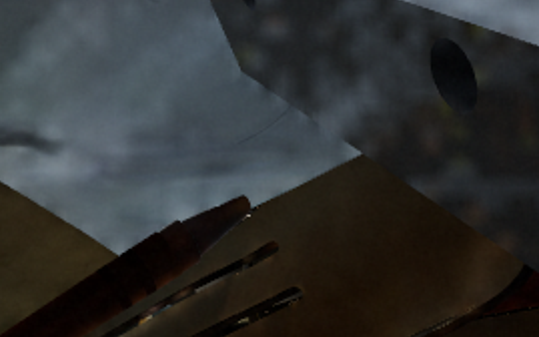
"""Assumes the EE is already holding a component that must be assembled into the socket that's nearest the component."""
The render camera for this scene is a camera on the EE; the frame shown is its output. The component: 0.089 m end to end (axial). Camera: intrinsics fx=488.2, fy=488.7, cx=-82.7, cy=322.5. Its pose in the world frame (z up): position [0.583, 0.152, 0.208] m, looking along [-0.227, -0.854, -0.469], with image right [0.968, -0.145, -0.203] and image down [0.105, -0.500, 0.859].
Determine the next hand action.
Tilt the component's back end 13° to the far side, pivoting on its leading end. Then slide it straight in.

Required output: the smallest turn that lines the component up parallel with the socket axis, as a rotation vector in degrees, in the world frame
[8, -6, 8]

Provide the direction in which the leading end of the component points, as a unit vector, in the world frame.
[0.76, 0.39, -0.52]

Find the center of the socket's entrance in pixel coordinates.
[453, 77]

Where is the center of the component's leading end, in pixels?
[247, 202]

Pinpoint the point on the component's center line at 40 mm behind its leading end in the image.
[46, 333]

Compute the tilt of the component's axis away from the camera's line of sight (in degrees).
71°

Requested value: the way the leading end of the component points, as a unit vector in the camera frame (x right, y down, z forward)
[0.79, -0.56, -0.26]

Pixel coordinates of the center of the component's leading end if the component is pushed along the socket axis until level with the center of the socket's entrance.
[453, 76]
